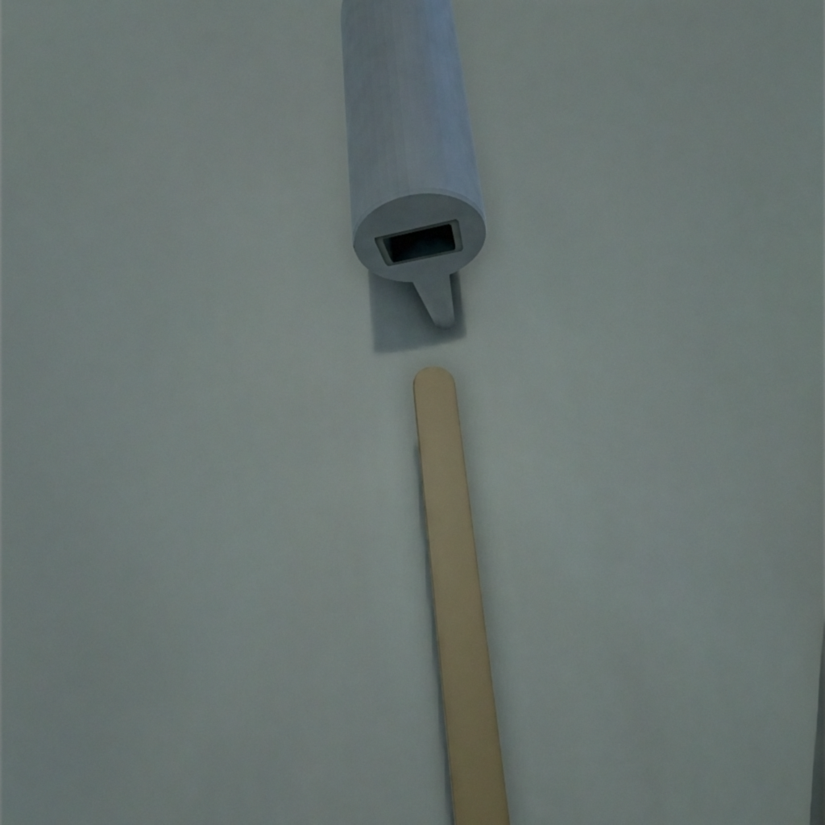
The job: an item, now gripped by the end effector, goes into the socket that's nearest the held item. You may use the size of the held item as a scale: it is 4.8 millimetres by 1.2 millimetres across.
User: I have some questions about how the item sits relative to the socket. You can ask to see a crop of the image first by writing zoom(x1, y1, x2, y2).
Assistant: zoom(180, 150, 650, 620)
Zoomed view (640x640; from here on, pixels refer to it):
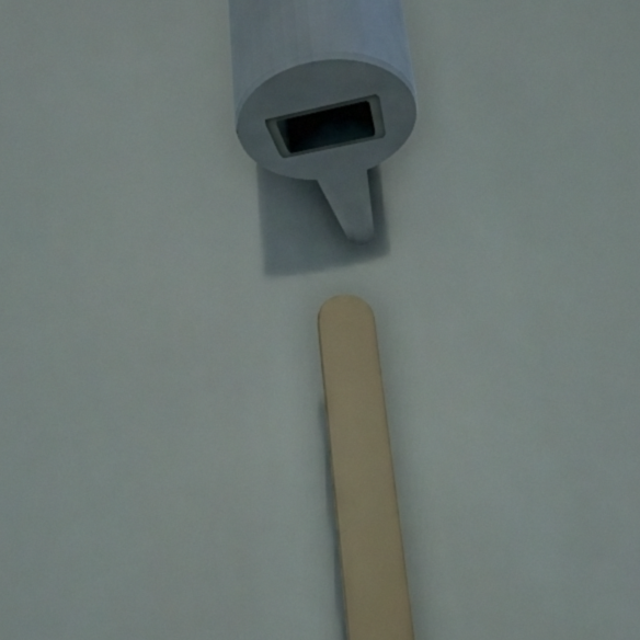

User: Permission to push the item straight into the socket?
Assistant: No. Twist the item 16.2° counterclockwise, as seen from its rear end. Then guide it straight in.

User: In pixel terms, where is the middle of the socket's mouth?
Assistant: [326, 128]

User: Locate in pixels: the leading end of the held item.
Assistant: [343, 296]

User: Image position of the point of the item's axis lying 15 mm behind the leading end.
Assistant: [362, 473]

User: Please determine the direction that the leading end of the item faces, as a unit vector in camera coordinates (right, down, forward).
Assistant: [-0.09, -0.96, 0.27]

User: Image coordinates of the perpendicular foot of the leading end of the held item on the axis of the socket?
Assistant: [344, 296]

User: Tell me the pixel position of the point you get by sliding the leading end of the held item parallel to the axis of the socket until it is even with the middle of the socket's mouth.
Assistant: [325, 128]

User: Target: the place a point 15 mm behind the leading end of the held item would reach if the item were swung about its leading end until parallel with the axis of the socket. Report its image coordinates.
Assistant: [361, 473]

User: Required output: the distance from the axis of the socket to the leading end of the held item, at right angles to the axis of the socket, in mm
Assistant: 0.1
